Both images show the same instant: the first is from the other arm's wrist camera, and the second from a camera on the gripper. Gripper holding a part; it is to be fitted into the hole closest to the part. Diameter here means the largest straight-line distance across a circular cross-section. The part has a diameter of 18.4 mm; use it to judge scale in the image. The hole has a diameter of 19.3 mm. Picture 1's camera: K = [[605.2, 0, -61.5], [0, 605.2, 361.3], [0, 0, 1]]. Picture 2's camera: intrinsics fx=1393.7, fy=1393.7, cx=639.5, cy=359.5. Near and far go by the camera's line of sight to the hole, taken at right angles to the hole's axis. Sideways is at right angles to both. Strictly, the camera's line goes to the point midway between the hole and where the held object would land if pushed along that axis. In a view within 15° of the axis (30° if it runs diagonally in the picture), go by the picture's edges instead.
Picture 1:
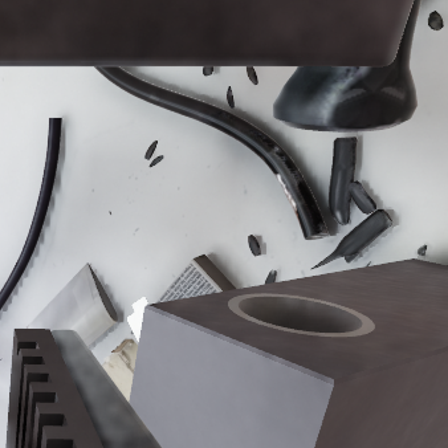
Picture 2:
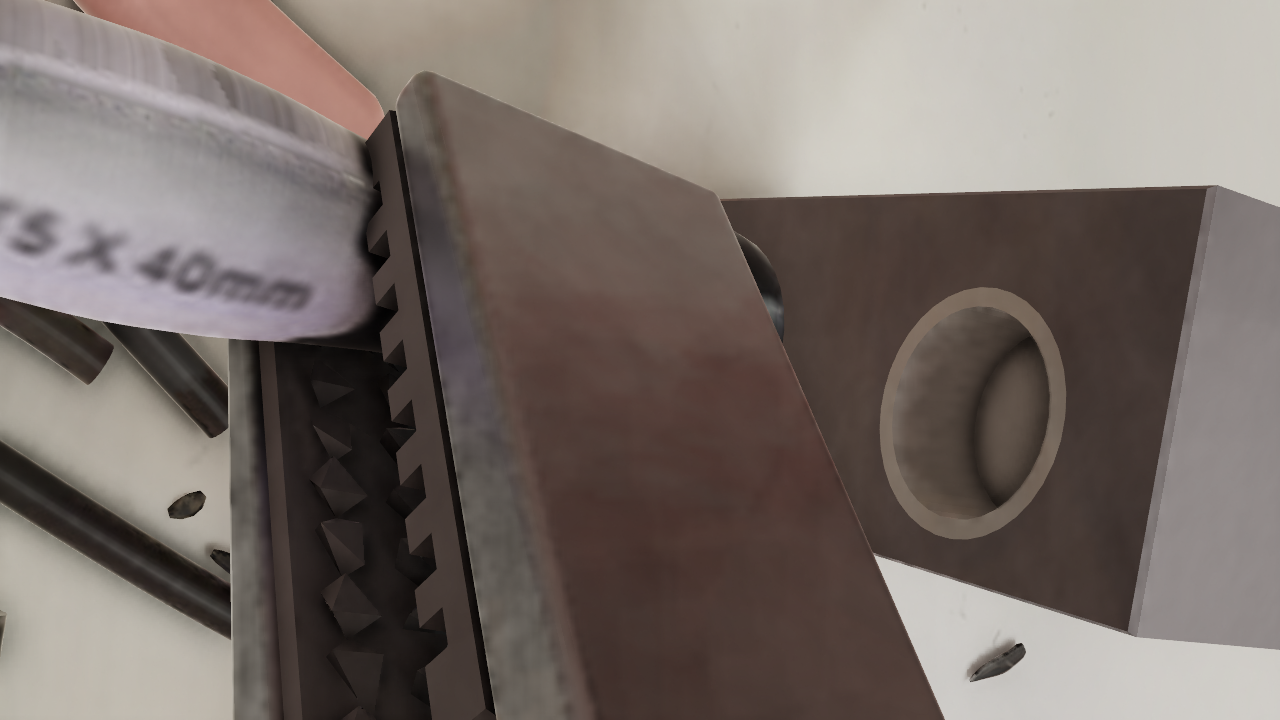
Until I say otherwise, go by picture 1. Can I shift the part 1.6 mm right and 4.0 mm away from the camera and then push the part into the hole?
Not yet. Tilt the part's rear end 8° away from the camera, pivoting on its leading end. Then make that move, and guide it straight in.
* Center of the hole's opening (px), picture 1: (298, 313)
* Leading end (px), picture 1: (337, 124)
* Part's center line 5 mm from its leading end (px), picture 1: (345, 88)
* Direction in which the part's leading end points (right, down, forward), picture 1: [0.08, 0.86, 0.50]
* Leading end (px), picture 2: (710, 351)
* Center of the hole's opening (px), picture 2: (965, 412)
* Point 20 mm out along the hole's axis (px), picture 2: (790, 377)
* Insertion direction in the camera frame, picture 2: [0.84, 0.16, 0.51]
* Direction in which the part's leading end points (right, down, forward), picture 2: [0.75, 0.20, 0.62]
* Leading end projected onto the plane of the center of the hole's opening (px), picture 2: (1001, 409)
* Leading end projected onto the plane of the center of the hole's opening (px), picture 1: (285, 317)
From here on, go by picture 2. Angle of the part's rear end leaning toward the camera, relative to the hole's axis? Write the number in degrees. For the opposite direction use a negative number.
8
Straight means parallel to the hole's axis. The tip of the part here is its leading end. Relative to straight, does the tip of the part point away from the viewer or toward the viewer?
away
